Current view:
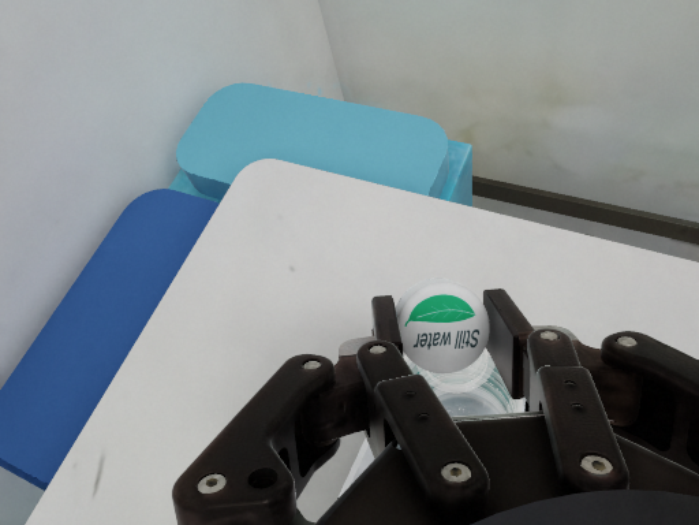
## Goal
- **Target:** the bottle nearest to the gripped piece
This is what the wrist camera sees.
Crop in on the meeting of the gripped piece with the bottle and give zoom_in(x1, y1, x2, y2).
zoom_in(360, 220, 540, 400)
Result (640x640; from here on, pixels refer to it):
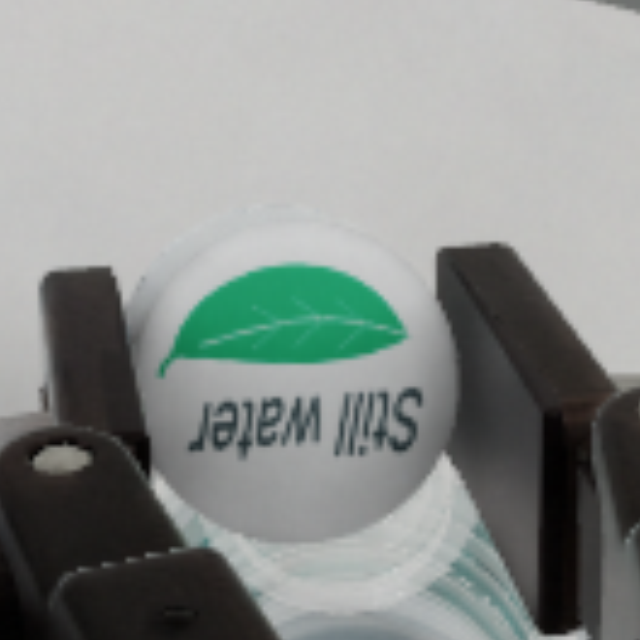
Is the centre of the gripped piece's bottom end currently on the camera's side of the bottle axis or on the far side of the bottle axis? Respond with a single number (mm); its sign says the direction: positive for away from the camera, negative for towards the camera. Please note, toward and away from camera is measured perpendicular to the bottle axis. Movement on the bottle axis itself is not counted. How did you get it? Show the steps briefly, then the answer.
Bottom at (273, 363), bottle at (331, 415)
Gap along the axis ≈ 10.0 mm
Pushed straight on, it lands at (278, 400)
Its miss has a component of 19.8 px away from the camera
Scale that way ≈ 8.81 px/mm
Offset = 19.8 / 8.81 = 2.2 mm
Answer: 2.2
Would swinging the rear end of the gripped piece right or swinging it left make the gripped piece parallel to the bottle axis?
Left
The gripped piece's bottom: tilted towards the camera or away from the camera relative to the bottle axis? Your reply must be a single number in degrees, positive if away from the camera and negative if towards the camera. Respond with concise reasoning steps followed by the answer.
Bottom at (273, 363)
10 mm back along its center line: (288, 375)
If it were straight, that would be at (268, 323)
The difference has a component of 47.9 px towards the camera
At about 9.4 px/mm, that's 47.9 / 9.4 = 5.1 mm
Its rear end leans asin(5.1 / 10) = 31° that way, so its bottom points away from the camera
Answer: 31
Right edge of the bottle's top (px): (454, 406)
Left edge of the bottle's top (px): (209, 425)
